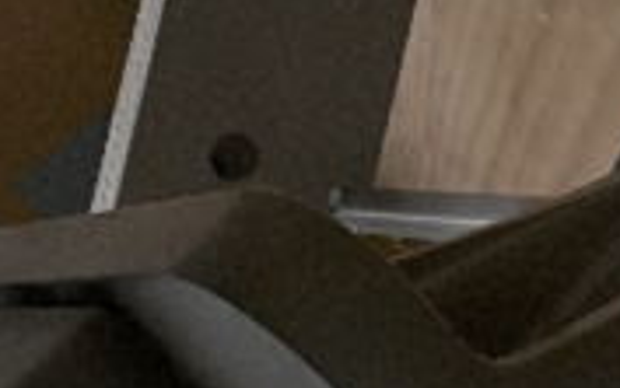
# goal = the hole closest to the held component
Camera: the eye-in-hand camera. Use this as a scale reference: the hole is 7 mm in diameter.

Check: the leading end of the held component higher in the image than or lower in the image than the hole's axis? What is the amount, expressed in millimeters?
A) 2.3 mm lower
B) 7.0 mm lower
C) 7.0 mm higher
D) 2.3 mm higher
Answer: B
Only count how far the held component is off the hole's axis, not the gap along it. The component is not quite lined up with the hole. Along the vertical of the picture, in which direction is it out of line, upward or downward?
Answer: Downward
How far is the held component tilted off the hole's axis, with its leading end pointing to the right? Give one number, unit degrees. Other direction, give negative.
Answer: -6.9
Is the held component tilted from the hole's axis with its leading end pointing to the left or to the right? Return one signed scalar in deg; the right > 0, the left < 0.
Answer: -6.9
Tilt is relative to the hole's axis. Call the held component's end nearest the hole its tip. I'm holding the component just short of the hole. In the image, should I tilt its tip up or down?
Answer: Down
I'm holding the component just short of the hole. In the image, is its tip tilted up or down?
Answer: Up
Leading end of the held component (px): (330, 207)
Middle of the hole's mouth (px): (234, 157)
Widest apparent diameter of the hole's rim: 51 px
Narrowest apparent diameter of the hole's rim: 49 px
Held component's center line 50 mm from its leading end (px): (473, 219)
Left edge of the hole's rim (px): (209, 157)
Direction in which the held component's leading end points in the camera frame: [-0.38, -0.05, 0.92]
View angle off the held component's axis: 19.1°
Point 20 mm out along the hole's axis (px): (260, 143)
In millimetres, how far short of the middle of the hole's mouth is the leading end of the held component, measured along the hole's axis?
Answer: Hard to tell from nearly end-on: about 0 to 10 mm. A side view would settle it.
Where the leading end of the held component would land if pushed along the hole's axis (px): (323, 210)
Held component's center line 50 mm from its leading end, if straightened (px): (424, 178)
